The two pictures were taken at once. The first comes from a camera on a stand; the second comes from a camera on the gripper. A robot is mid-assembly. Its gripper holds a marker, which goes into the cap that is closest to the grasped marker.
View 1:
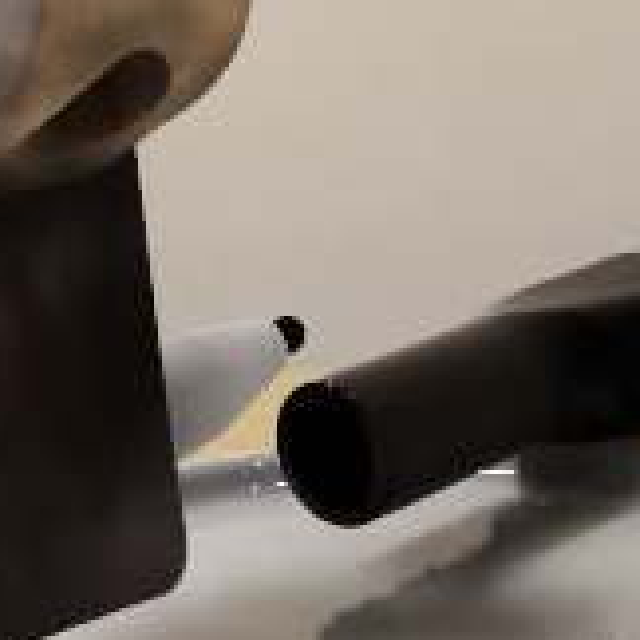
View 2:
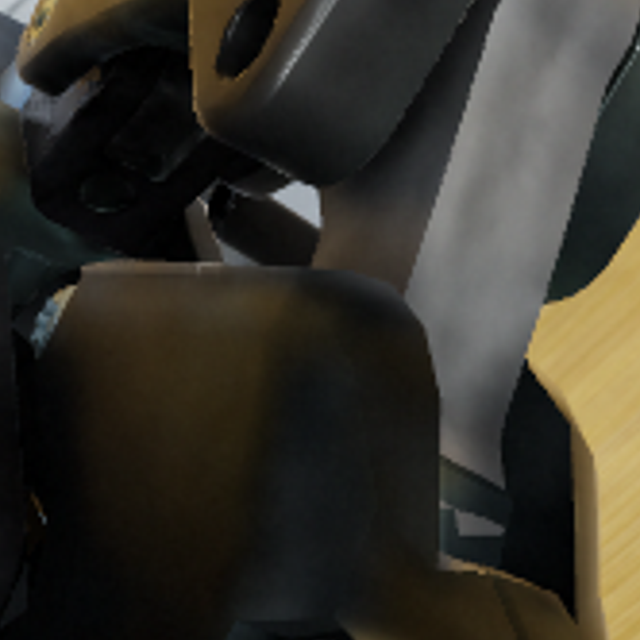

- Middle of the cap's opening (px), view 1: (329, 456)
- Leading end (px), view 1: (305, 324)
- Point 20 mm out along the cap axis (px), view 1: (106, 549)
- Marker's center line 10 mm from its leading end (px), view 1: (207, 378)
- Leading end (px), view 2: (225, 230)
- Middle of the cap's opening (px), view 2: (218, 201)
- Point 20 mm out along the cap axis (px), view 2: (106, 132)
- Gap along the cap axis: 0.0 mm
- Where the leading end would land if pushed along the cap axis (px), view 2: (225, 230)
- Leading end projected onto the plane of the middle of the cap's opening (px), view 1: (305, 324)

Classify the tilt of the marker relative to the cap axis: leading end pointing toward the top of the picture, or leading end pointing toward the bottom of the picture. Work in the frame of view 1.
Up

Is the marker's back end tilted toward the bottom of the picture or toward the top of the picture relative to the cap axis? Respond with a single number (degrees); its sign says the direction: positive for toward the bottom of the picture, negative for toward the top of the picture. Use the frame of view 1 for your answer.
6.2

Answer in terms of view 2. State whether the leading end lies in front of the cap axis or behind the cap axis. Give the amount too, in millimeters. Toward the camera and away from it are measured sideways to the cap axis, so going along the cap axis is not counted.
8.2 mm in front

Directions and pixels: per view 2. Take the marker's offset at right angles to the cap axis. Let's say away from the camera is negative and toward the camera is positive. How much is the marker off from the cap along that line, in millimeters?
+8.2 mm
